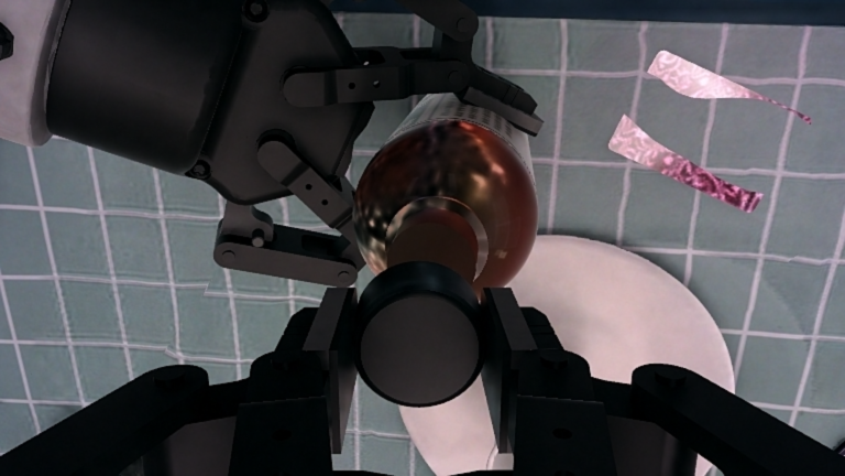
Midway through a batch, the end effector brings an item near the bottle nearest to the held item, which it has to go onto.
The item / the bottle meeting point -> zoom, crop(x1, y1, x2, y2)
crop(290, 170, 540, 420)
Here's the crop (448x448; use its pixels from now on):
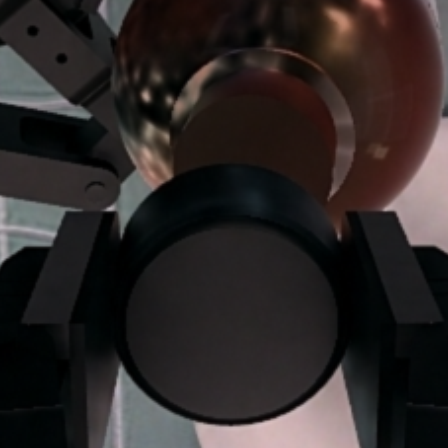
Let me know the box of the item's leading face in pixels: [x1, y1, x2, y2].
[117, 162, 341, 367]
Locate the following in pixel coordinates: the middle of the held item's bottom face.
(229, 268)
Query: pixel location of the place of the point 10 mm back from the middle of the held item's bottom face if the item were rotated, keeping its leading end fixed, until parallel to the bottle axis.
(220, 303)
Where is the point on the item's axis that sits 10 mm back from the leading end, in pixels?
(230, 301)
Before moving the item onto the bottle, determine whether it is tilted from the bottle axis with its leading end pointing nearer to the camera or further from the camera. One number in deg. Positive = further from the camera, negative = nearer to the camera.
3
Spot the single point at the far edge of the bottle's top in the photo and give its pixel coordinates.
(232, 242)
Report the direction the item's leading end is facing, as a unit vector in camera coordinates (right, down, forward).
[-0.02, -0.31, 0.95]
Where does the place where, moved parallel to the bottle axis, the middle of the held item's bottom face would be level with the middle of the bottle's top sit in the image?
(249, 195)
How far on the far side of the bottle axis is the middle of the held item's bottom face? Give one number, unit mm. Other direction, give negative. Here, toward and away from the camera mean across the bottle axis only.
4.0
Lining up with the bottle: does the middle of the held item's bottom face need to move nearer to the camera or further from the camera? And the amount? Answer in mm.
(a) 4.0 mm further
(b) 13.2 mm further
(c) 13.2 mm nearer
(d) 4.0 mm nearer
d
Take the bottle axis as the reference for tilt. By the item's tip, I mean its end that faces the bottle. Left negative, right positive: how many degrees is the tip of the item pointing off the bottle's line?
-7°
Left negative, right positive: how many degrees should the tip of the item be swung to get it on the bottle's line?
7°
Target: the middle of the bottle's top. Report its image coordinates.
(252, 171)
